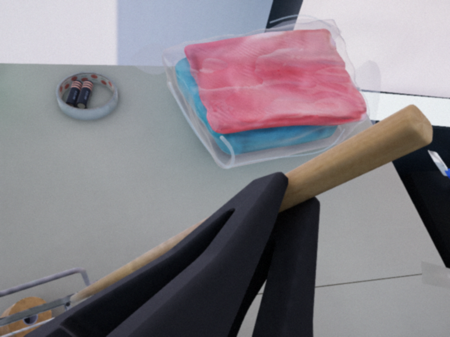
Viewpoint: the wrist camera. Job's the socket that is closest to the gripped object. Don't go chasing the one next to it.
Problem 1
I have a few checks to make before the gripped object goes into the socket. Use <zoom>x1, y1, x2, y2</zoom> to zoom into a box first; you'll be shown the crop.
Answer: <zoom>0, 227, 110, 337</zoom>
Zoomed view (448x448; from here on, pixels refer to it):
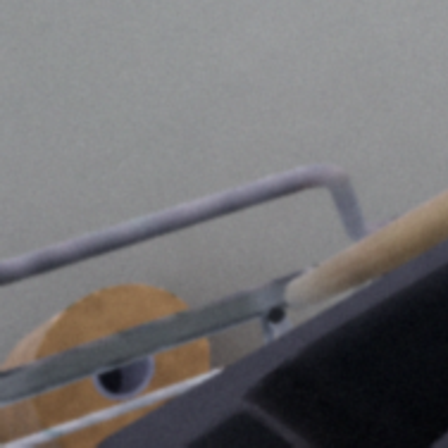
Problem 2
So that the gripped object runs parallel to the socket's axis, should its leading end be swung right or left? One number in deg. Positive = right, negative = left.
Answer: -3
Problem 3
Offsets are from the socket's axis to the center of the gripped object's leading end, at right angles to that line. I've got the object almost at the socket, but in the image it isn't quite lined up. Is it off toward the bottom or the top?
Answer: bottom
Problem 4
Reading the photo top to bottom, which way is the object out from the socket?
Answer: Toward the bottom
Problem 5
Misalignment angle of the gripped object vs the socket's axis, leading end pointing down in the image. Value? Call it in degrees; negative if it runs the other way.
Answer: -1
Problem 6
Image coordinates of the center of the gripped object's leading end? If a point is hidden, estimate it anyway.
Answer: (300, 293)
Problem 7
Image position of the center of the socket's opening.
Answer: (123, 369)
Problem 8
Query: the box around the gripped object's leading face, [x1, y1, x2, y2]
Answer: [283, 277, 316, 310]
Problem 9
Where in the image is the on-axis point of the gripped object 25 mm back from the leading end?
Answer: (348, 269)
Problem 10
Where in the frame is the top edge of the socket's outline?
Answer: (129, 344)
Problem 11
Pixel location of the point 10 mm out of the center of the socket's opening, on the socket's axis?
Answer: (136, 362)
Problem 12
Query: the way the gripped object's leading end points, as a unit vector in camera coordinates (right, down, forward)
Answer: [-0.57, 0.39, 0.72]
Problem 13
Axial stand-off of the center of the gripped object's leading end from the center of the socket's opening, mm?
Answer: Unclear from nearly end-on: probably 95 to 134 mm. A side view would settle it.
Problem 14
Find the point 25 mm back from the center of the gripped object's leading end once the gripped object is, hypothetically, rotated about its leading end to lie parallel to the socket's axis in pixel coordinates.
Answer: (357, 266)
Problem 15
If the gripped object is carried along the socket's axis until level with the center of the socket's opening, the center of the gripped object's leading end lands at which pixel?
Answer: (129, 376)
